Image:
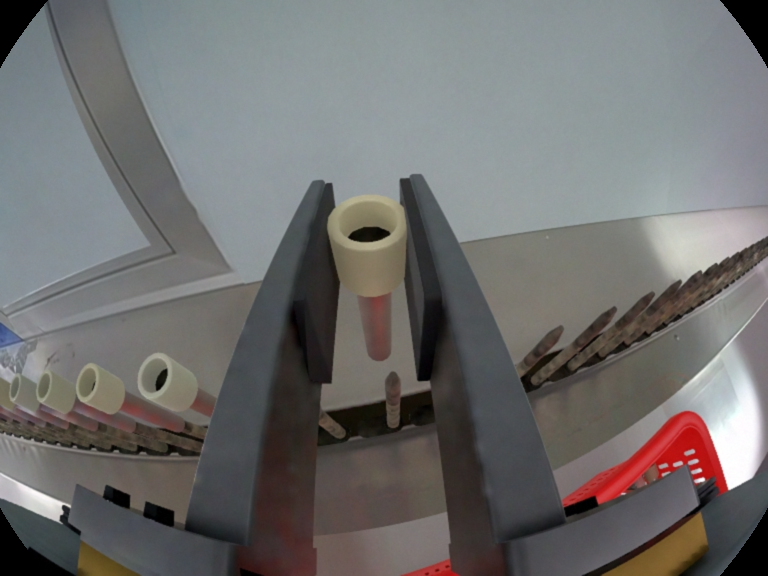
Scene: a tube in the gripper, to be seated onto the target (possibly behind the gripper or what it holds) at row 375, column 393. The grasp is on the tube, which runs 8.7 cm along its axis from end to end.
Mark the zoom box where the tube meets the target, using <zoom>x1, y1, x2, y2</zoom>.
<zoom>330, 310, 430, 410</zoom>
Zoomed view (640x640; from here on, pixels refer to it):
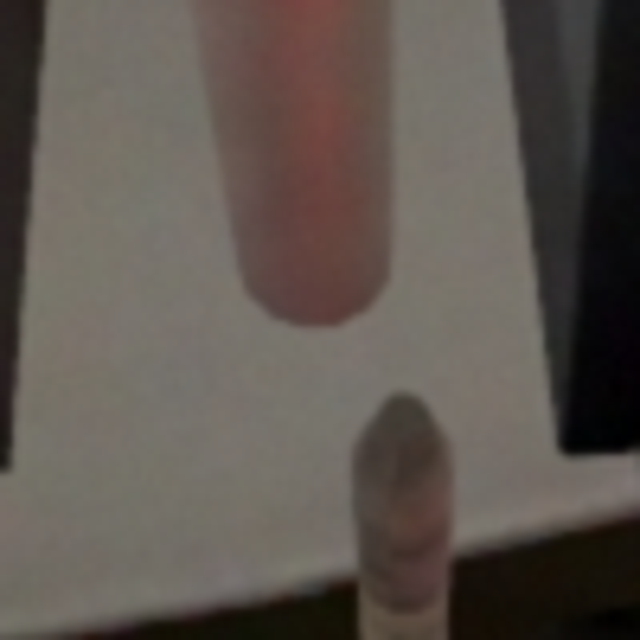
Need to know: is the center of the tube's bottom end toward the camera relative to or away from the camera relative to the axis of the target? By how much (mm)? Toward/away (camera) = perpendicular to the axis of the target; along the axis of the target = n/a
11.6 mm away
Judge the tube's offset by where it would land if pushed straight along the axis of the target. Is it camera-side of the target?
No.
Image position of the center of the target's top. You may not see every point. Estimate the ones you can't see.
(403, 416)
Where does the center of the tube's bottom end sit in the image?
(315, 255)
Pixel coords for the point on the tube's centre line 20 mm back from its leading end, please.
(305, 144)
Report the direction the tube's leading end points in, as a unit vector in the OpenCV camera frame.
[0.02, 0.56, 0.83]
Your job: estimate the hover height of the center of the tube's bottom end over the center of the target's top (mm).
6.1
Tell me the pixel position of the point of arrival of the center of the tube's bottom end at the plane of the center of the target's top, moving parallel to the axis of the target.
(318, 285)
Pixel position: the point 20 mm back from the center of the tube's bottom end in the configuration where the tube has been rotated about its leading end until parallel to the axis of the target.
(303, 141)
